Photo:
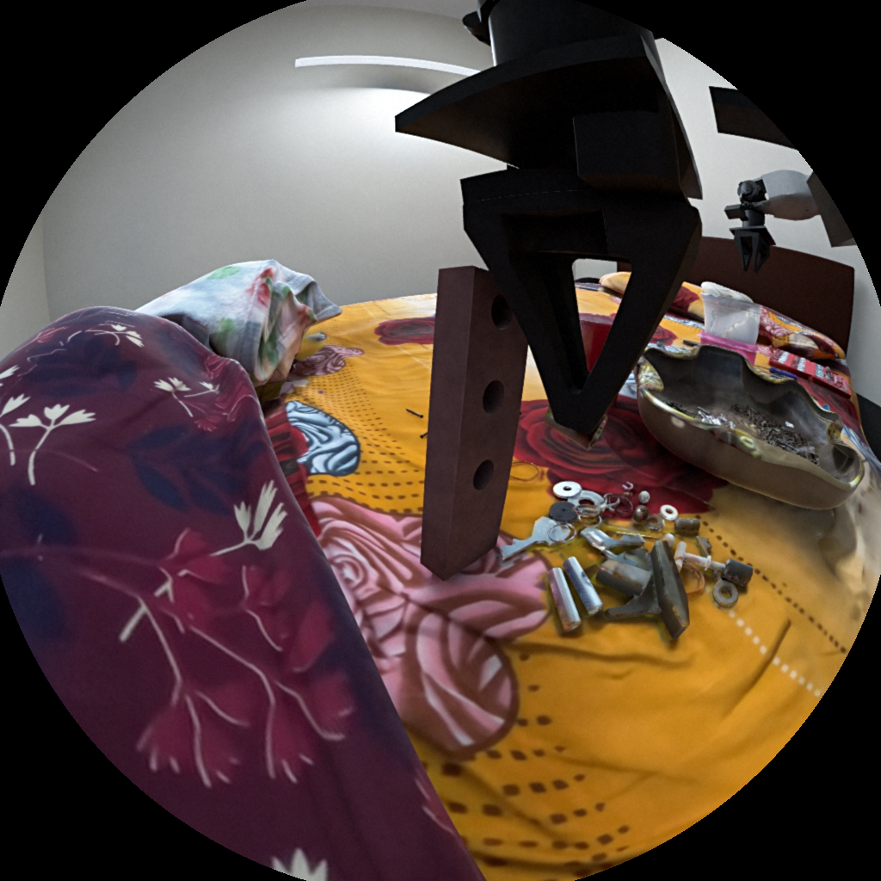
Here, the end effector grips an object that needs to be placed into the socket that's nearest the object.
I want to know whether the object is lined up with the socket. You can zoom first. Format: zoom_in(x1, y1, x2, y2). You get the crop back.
zoom_in(440, 320, 650, 530)
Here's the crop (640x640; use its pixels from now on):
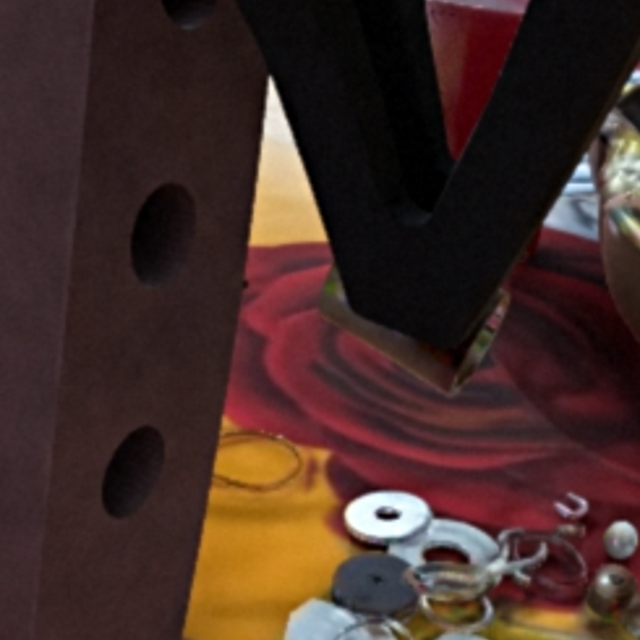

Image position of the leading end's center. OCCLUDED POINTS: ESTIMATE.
[349, 267]

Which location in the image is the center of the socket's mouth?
[164, 236]

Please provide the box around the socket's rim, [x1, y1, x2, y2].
[130, 182, 196, 288]

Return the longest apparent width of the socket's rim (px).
108 px

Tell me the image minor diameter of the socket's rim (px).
61 px

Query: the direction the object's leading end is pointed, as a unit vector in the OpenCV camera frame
[-0.69, -0.52, 0.51]

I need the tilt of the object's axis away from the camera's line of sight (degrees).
73 deg

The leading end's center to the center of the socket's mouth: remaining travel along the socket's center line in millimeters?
30.2 mm

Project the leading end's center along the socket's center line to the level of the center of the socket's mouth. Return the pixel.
[166, 218]

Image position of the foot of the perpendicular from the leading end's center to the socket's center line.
[346, 287]

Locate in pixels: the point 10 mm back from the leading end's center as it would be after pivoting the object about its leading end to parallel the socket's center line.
[418, 286]

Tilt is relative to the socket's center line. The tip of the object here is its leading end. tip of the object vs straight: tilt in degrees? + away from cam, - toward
-7°

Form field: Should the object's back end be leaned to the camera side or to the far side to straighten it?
The back end should be leaned 7° to the camera side.

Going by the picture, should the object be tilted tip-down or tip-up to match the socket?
tip-down

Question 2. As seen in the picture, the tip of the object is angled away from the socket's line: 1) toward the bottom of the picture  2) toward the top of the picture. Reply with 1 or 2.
2

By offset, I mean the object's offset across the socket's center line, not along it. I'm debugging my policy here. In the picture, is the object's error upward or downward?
Upward

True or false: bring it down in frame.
True

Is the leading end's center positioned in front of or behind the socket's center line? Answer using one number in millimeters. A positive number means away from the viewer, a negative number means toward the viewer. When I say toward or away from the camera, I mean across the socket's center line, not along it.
-0.7
